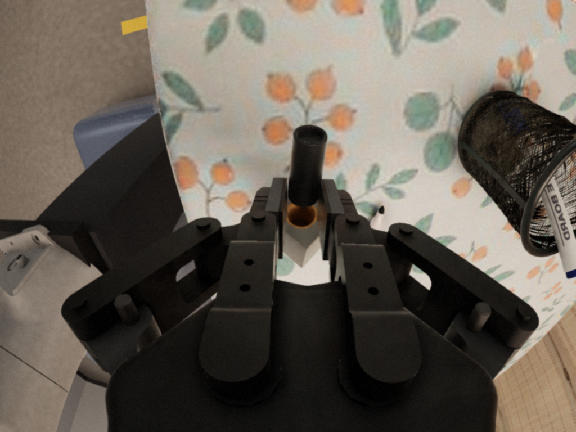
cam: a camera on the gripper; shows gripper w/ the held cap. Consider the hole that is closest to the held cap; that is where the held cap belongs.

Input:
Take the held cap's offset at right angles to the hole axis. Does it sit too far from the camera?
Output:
No.

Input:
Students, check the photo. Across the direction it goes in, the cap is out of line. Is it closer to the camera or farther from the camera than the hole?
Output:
Closer

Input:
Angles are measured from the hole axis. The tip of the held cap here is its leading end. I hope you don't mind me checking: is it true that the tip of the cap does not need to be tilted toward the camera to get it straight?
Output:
Yes
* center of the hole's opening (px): (301, 213)
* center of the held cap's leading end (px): (303, 195)
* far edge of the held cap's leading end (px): (304, 184)
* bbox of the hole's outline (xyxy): [287, 201, 315, 226]
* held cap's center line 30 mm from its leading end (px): (308, 148)
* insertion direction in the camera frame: [-0.02, 0.45, 0.89]
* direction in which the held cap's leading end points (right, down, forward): [-0.04, 0.60, 0.80]
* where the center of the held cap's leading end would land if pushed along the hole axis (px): (300, 216)
